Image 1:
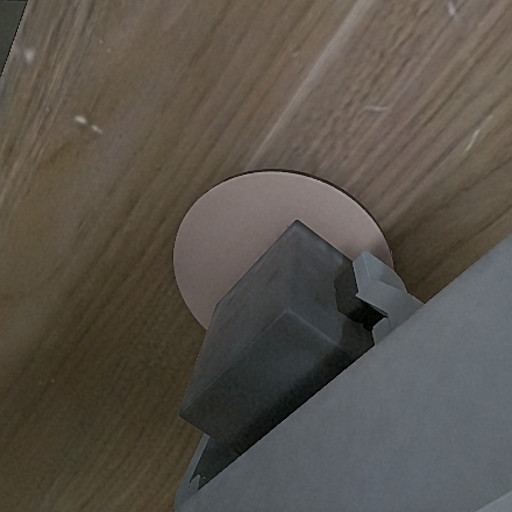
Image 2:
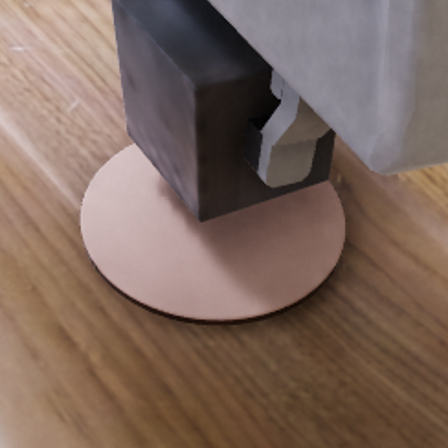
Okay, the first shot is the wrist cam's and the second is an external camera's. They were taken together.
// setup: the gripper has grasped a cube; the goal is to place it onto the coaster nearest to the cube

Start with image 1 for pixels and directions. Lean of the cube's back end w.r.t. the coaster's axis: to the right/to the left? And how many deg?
Right, 5°
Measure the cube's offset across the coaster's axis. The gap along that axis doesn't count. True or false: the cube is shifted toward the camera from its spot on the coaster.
True
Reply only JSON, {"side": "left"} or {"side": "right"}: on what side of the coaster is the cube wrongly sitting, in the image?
{"side": "right"}
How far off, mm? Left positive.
-14 mm
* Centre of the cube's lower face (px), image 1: (308, 303)
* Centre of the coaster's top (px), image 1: (278, 277)
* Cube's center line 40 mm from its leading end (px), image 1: (305, 381)
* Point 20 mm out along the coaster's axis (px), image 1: (270, 305)
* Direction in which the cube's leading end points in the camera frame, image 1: [0.10, -0.36, 0.93]
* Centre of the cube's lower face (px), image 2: (230, 158)
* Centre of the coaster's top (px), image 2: (218, 214)
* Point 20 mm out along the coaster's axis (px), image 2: (216, 176)
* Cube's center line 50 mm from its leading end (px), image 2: (231, 33)
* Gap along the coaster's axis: 16 mm
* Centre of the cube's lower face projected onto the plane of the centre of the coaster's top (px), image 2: (231, 188)
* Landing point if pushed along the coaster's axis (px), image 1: (312, 280)
